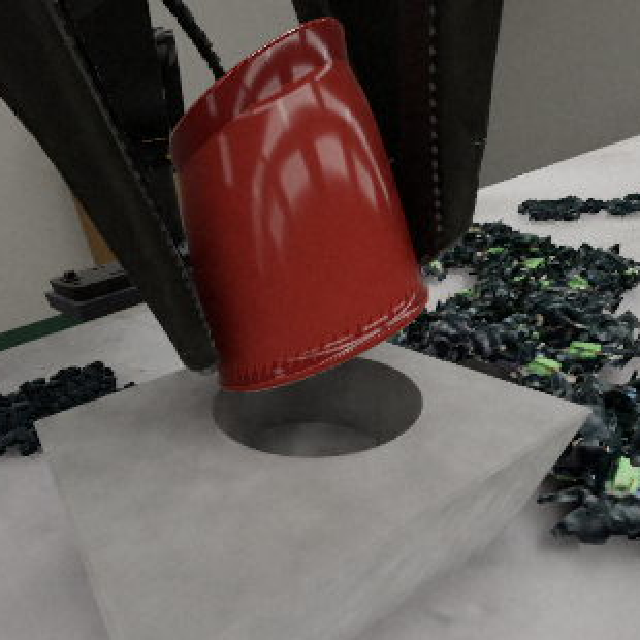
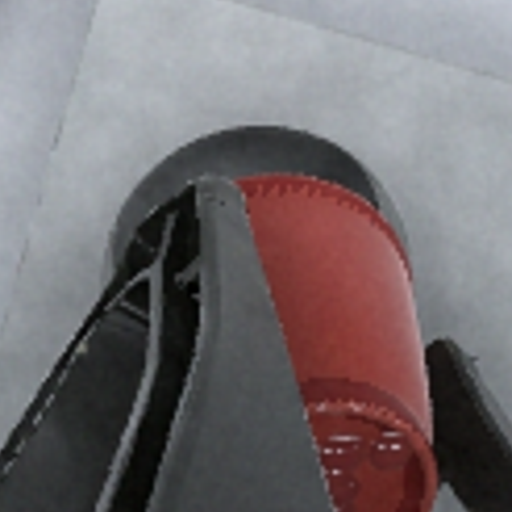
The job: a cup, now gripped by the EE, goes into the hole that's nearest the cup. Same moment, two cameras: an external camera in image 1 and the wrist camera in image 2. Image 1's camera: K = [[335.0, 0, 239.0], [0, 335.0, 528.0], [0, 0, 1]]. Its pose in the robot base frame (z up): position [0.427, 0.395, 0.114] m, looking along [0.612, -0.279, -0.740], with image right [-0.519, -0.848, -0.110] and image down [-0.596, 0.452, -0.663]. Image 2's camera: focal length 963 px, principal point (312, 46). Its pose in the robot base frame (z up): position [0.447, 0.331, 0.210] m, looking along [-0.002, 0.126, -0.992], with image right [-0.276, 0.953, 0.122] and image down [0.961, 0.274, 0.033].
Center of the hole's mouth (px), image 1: (311, 396)
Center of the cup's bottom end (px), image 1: (311, 341)
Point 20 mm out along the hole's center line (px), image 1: (317, 281)
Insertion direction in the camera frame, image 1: [0.11, 0.66, 0.74]
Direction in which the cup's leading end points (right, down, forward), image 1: [0.40, 0.71, 0.58]
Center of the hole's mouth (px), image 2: (259, 282)
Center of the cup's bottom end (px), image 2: (263, 311)
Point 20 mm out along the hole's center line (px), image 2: (271, 329)
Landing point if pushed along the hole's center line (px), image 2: (257, 287)
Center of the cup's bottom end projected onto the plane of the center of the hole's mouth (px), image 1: (309, 394)
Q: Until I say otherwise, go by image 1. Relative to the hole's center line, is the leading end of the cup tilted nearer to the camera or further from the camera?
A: Nearer
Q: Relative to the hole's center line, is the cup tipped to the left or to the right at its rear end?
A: Left
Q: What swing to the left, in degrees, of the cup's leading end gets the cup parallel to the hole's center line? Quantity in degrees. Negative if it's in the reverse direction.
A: 18.2
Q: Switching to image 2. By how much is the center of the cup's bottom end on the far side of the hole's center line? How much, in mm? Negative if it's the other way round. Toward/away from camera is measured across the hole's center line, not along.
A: 0.7
